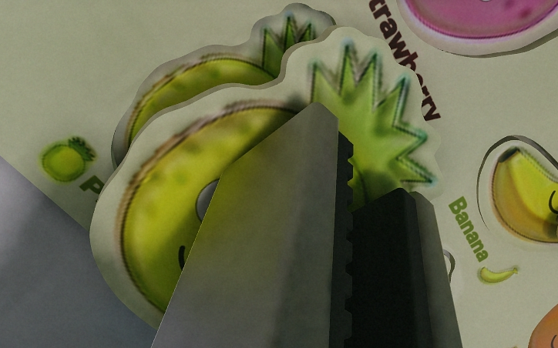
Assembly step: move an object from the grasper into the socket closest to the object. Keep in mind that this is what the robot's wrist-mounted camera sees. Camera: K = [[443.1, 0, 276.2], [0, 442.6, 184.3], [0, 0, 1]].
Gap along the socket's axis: 28.8 mm
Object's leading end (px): (276, 200)
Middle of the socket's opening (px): (253, 142)
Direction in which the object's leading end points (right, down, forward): [-0.24, -0.39, 0.89]
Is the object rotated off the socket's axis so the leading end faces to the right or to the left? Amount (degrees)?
5° left
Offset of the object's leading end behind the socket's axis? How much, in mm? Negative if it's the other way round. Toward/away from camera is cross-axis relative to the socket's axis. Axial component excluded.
-0.6
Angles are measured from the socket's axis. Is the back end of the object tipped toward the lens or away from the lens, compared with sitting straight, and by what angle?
Toward the lens, 3°
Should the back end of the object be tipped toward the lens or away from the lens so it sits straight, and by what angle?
Away from the lens, 3°
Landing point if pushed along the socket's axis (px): (255, 139)
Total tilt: 6°
